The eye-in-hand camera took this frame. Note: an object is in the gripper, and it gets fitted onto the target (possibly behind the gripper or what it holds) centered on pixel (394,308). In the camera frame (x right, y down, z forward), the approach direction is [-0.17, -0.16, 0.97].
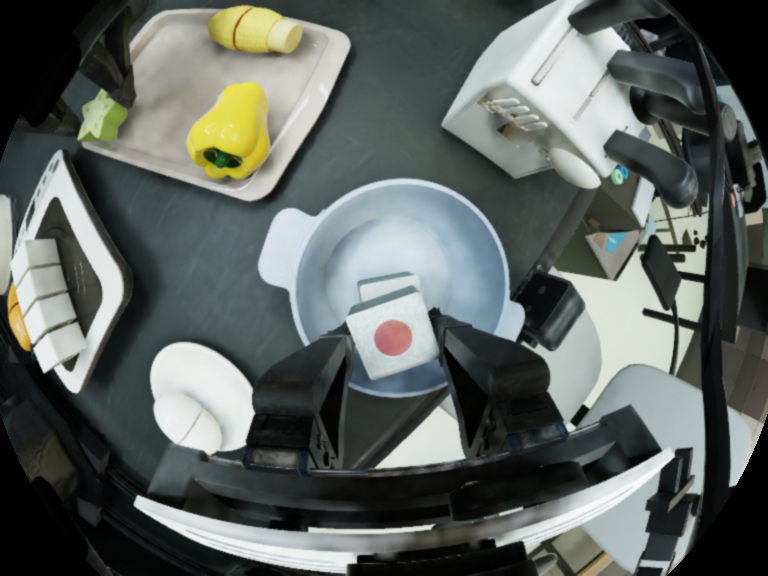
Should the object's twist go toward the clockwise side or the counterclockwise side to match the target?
clockwise

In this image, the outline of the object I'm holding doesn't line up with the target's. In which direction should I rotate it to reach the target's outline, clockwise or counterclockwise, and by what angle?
Clockwise, 10°.

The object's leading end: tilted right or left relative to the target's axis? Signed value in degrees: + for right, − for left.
9

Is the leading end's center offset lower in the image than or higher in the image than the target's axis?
Lower

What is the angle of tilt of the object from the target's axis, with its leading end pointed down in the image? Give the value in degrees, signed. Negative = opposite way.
0

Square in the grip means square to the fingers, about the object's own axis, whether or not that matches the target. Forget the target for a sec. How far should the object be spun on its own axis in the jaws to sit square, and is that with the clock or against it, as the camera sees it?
16 degrees with the clock

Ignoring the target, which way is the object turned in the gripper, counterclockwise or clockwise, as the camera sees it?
It's turned counterclockwise in the gripper.
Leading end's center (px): (392, 325)
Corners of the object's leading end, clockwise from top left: (349, 306), (414, 283), (433, 342), (371, 363)
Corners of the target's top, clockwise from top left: (358, 285), (418, 273), (426, 329), (369, 342)
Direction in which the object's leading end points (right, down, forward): [-0.02, -0.16, 0.99]
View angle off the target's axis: 18 deg
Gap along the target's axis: 17 mm
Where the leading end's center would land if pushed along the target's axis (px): (386, 317)
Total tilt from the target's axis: 9 deg
